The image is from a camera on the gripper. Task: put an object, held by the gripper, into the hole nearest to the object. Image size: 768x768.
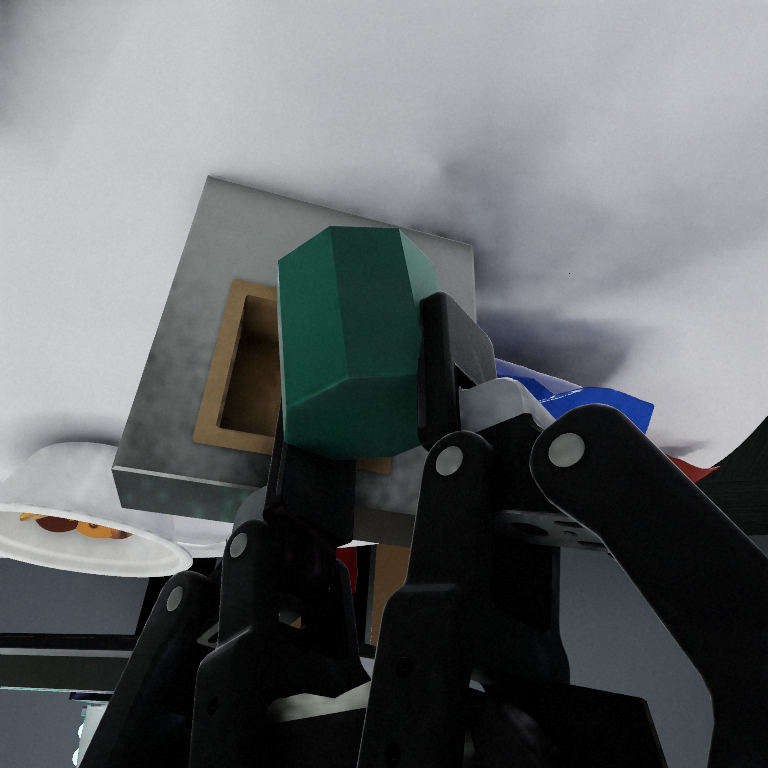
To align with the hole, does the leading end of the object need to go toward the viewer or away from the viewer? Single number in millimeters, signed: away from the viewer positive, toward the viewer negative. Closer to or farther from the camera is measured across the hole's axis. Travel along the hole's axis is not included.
10.9
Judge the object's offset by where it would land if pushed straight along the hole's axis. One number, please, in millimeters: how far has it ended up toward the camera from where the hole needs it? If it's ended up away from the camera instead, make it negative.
+10.9 mm
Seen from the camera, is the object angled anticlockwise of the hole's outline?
Yes
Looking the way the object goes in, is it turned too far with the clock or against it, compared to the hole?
Against it
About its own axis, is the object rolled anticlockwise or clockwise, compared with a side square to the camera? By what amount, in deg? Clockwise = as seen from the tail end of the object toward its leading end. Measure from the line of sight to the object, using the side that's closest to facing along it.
18 deg anticlockwise
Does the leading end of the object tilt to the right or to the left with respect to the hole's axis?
Right
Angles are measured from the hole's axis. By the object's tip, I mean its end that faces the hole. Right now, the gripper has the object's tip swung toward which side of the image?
Right
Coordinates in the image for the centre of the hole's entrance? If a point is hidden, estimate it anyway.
(307, 370)
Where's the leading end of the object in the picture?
(352, 389)
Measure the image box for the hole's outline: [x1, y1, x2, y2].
[215, 294, 382, 454]
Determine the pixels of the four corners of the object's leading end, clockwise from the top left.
(311, 327), (378, 327), (399, 457), (323, 462)
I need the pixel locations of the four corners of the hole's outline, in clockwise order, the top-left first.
(246, 294), (382, 324), (374, 454), (215, 427)
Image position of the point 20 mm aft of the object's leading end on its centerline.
(364, 343)
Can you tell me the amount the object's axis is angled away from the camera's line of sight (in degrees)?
32
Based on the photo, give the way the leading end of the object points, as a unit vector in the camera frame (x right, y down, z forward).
[-0.17, 0.53, 0.83]
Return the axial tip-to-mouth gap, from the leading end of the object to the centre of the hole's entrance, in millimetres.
16.6
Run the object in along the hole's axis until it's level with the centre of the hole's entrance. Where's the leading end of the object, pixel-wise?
(338, 418)
